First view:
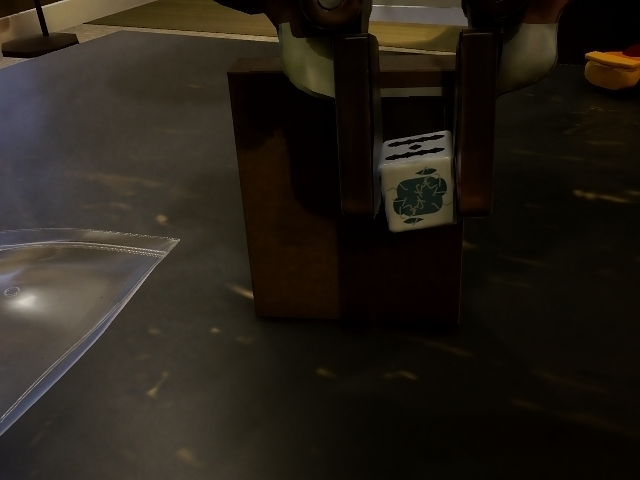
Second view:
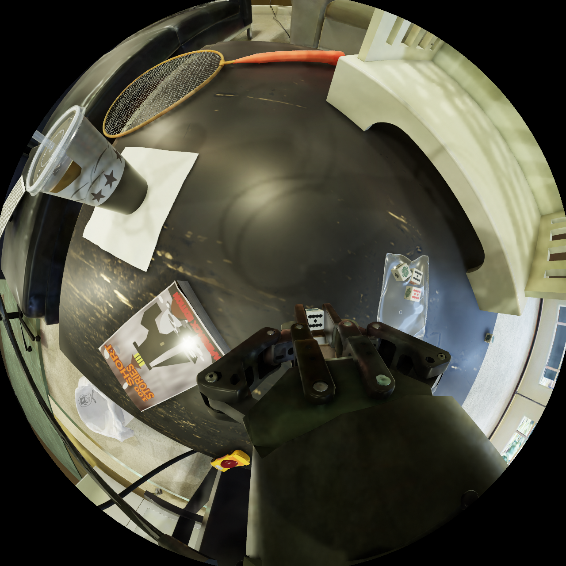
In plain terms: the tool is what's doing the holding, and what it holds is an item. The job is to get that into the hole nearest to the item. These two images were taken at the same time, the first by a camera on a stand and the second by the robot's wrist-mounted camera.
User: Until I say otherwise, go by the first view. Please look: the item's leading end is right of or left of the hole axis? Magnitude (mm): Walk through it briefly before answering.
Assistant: Leading end at (421, 166), hole at (406, 133)
Gap along the axis ≈ 9.9 mm
Pushed straight in, it lands at (422, 150)
Its miss has a component of 17.6 px right
Scale that way ≈ 4.24 px/mm
Offset = 17.6 / 4.24 = 4.2 mm
So: Right, 4.2 mm
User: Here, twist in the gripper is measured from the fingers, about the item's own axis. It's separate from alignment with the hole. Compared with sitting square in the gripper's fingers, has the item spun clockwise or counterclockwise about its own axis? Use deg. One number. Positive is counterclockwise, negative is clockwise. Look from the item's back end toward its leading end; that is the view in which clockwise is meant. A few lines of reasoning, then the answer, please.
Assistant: Across its leading end, its midline runs from (387, 171) to (456, 161)
Square in the fingers, that would run from (387, 167) to (456, 166)
So it's rolled about 8° counterclockwise
So: +8
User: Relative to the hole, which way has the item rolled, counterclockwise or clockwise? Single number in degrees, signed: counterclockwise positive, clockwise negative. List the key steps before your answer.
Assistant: Across its leading end, its midline runs from (387, 171) to (456, 161)
Matched to the hole, that would run from (387, 166) to (456, 167)
So it's rolled about 9° counterclockwise
So: +9
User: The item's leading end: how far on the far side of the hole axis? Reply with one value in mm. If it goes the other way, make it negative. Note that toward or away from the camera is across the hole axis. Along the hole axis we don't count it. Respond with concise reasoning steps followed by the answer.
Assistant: The first view: leading end at (421, 166), hole at (406, 133)
The second view: leading end at (312, 328), hole at (317, 340)
Let g be the gap along the axis, d the offset away from the first view's camera, and s the offset to the right in the first view
s ≈ 4.1 mm
In the first view it looks 7.1 mm out along the axis: 0.36 g + 0.93 d - 0.03 s = 7.1
In the second view it looks 10.5 mm out along the axis: 0.96 g + 0.29 d - 0.03 s = 10.5
Solving: g = 9.9 mm, d = 3.9 mm
So: +3.9
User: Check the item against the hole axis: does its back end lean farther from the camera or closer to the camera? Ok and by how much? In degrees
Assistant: 0°
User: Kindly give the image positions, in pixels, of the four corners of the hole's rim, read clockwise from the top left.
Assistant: (367, 96), (445, 95), (443, 169), (369, 168)
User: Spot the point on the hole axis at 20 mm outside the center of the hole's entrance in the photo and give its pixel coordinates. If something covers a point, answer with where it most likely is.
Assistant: (402, 167)
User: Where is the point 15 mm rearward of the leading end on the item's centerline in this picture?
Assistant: (420, 195)
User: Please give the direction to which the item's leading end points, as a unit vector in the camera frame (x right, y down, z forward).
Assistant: [0.14, -0.48, 0.86]
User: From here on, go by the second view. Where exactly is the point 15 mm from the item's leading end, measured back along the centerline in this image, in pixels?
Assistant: (312, 310)
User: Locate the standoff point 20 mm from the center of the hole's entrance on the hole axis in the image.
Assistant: (317, 317)
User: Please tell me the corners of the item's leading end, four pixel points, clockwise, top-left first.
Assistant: (300, 326), (317, 325), (324, 329), (305, 331)
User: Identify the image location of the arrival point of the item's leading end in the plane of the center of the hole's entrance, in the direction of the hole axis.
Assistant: (312, 339)
